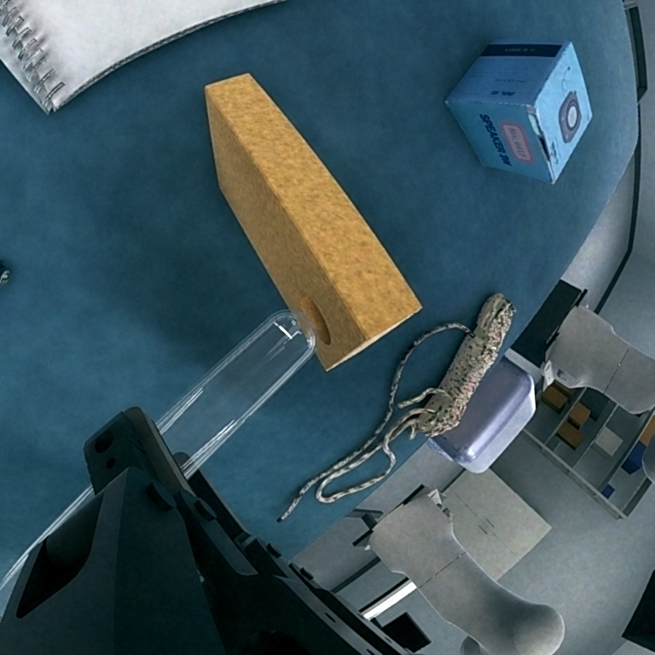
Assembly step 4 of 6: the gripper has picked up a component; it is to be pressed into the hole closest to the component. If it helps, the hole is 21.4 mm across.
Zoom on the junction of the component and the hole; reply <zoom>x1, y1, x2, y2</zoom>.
<zoom>80, 190, 360, 470</zoom>
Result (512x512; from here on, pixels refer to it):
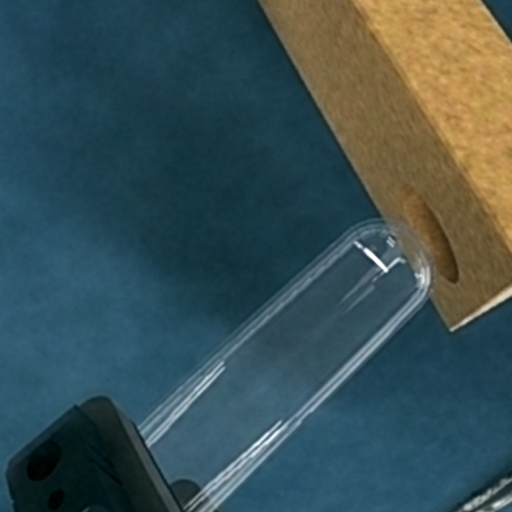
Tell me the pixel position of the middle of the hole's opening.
(428, 233)
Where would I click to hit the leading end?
(416, 238)
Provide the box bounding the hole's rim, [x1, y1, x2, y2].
[399, 183, 458, 283]
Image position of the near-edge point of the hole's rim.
(441, 226)
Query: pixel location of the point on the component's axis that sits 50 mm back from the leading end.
(219, 424)
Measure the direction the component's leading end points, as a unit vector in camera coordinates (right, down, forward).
[0.63, -0.62, 0.47]
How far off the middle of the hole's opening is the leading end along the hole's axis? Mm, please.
2.0 mm
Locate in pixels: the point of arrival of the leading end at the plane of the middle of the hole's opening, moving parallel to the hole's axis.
(425, 234)
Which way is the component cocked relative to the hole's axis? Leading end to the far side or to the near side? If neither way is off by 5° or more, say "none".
far side
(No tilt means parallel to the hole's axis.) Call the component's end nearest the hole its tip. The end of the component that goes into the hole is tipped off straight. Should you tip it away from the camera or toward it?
toward
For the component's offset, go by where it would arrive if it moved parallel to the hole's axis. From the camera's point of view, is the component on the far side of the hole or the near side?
The far side
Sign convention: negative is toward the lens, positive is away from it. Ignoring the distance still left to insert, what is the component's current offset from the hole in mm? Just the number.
1.8
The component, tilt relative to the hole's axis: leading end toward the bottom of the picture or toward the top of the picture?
up
